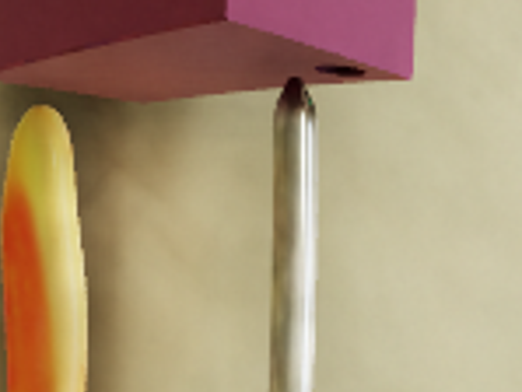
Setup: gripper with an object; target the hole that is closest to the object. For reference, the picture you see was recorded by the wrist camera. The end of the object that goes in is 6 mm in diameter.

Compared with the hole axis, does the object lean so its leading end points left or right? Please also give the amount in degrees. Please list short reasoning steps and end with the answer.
Leading end at (295, 77)
30 mm back along its center line: (293, 294)
If it were straight, that would be at (280, 293)
The difference has a component of 13.1 px right
At about 7.42 px/mm, that's 13.1 / 7.42 = 1.8 mm
Its tail end leans asin(1.8 / 30) = 3° that way, so its leading end points left
Final answer: 3 degrees left

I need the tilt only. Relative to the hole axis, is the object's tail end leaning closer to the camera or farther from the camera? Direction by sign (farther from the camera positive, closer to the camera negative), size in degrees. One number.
0

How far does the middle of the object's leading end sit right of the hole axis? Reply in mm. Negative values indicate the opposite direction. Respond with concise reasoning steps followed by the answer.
Leading end at (295, 77), hole at (340, 70)
Gap along the axis ≈ 1.6 mm
Pushed straight in, it lands at (295, 66)
Its miss has a component of 45.1 px left
Scale that way ≈ 7.53 px/mm
Offset = 45.1 / 7.53 = 6.0 mm
Final answer: -6.0
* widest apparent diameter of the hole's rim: 52 px
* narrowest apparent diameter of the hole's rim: 10 px
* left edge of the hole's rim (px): (314, 68)
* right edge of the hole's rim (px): (366, 73)
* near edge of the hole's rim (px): (341, 65)
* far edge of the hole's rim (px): (339, 75)
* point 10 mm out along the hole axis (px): (336, 141)
